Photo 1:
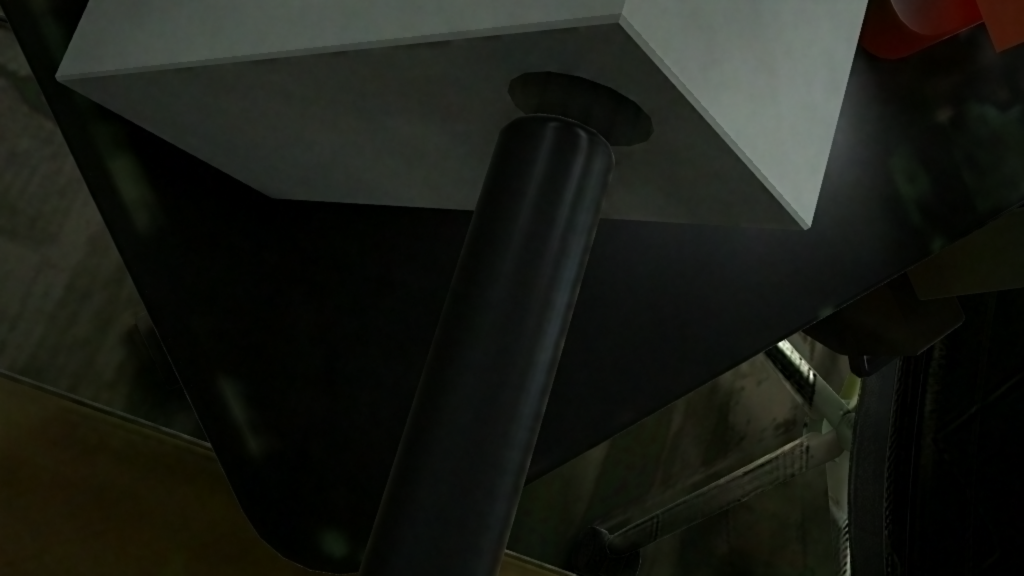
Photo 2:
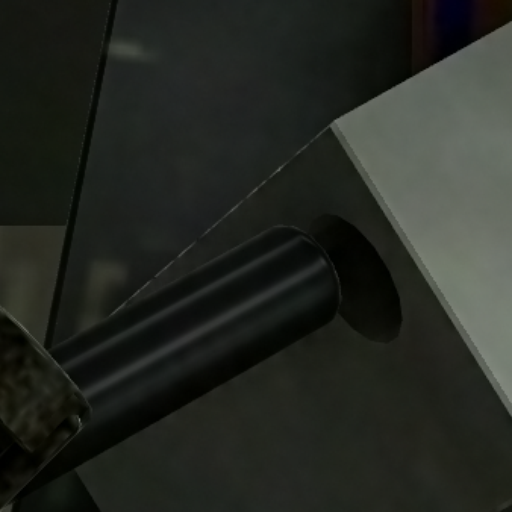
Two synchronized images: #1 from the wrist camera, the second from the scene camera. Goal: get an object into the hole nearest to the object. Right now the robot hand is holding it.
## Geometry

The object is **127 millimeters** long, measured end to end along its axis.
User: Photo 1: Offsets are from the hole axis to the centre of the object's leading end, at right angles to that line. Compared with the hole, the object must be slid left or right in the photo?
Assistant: Right
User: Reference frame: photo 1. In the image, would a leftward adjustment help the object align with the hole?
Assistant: No
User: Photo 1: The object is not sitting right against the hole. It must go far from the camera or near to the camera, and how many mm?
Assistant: Far from the camera, by 2.8 mm.
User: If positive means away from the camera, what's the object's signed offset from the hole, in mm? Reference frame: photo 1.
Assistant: -2.8 mm
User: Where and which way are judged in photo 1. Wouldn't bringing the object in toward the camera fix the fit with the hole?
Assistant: No
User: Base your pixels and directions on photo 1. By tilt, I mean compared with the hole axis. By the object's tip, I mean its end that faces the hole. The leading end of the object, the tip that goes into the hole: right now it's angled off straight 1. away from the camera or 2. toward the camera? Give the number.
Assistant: 1
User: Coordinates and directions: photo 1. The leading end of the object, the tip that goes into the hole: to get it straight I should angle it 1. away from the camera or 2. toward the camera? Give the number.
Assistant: 2
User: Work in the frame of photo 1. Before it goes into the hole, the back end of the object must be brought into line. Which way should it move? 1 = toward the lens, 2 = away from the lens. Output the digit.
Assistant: 2
